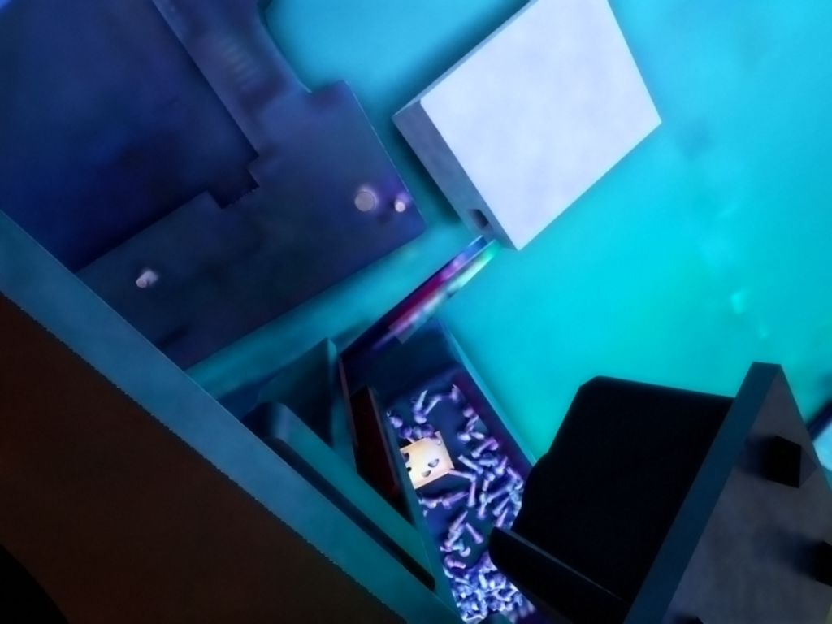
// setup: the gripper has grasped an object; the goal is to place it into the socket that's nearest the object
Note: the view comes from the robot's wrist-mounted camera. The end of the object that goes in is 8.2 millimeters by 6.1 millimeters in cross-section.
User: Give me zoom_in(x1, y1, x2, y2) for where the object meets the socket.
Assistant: zoom_in(410, 160, 580, 330)
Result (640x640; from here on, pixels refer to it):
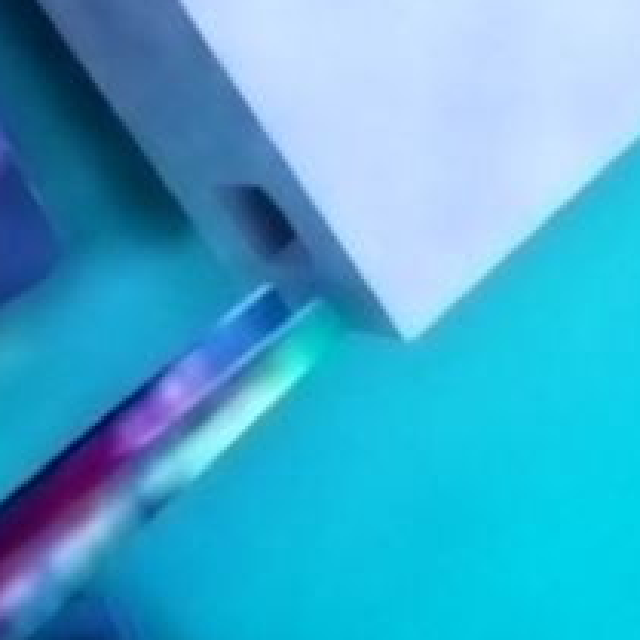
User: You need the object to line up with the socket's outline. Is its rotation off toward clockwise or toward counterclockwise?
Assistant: It's off toward clockwise.
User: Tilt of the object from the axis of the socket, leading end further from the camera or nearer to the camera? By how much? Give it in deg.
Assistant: further, 1°
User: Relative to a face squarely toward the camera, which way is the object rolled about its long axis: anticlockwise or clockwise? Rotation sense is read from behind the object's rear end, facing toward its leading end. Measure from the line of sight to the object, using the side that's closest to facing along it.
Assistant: clockwise
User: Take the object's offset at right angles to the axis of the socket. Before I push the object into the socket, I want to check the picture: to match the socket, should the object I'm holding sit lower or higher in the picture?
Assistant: higher
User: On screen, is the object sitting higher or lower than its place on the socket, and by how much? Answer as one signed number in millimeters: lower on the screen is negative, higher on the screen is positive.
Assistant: -6.4 mm
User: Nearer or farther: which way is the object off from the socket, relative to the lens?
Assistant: Farther
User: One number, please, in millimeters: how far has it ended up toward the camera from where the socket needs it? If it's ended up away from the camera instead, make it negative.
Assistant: -1.5 mm
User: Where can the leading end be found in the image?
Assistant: (305, 306)
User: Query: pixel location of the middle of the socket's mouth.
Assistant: (263, 226)
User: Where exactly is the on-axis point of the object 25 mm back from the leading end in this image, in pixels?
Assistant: (55, 534)
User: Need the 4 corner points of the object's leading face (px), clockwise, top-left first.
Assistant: (265, 281), (325, 298), (347, 332), (286, 313)
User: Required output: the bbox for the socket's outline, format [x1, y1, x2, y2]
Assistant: [206, 183, 322, 271]
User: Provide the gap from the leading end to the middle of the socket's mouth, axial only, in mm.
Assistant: 1.1 mm
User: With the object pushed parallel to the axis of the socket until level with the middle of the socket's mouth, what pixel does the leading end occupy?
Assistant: (316, 296)
